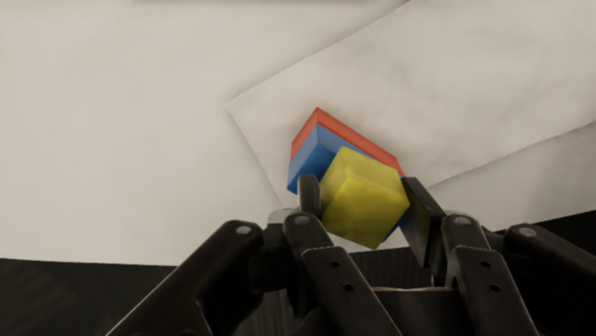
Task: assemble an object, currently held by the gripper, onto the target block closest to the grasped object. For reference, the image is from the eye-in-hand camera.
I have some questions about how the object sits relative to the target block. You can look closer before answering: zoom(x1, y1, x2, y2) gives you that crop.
zoom(210, 50, 470, 310)
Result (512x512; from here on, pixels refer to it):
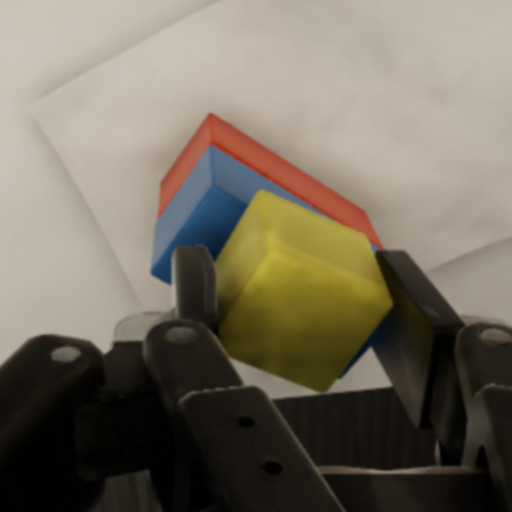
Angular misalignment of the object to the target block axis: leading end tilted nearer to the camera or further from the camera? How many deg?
4° nearer
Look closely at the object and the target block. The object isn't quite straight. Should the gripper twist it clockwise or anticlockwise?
clockwise
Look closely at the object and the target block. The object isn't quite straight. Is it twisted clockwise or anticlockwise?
anticlockwise
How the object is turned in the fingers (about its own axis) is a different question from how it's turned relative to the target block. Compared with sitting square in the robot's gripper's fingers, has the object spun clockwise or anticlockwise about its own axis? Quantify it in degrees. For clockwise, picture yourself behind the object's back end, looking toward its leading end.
24° clockwise
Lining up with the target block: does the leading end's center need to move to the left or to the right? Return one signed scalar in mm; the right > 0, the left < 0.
-2.6
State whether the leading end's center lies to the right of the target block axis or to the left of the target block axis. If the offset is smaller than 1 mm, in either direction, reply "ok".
Right
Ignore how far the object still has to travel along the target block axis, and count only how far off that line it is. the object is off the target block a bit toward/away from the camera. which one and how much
toward, 10.3 mm
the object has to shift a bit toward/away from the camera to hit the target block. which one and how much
away, 10.3 mm
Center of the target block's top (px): (280, 290)
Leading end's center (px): (284, 256)
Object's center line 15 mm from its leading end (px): (292, 292)
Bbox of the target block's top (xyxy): [147, 184, 412, 382]
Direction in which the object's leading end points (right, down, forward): [0.01, -0.50, 0.86]
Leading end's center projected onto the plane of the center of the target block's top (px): (283, 251)
